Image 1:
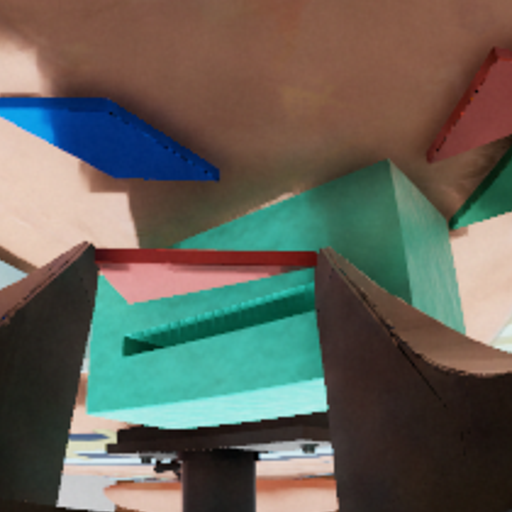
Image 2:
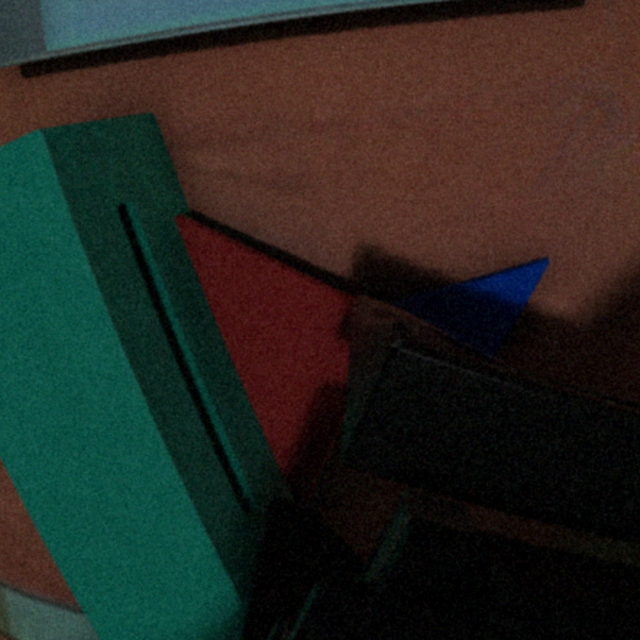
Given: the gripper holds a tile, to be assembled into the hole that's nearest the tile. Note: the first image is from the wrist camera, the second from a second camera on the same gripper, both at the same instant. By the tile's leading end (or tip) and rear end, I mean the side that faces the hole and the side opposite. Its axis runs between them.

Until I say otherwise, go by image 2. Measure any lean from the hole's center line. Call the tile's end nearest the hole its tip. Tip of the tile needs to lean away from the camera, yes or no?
No
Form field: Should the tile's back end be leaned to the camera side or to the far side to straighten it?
The back end should be leaned 7° to the far side.
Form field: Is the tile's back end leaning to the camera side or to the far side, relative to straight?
The back end leans 7° to the camera side.
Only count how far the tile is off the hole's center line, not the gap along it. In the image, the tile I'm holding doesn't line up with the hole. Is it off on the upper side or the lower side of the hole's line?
lower
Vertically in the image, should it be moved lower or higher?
Higher
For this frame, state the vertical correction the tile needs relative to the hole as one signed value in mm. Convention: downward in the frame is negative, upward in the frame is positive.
+2 mm
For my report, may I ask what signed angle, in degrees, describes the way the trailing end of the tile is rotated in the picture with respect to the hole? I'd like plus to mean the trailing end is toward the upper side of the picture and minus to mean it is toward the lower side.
+4°
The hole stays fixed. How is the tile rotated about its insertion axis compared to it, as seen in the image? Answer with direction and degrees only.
clockwise 7 degrees
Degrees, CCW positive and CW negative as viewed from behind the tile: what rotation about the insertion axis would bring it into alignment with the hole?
7°
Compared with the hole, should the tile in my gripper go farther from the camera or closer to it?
It should go closer to the camera.
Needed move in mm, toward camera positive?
12 mm
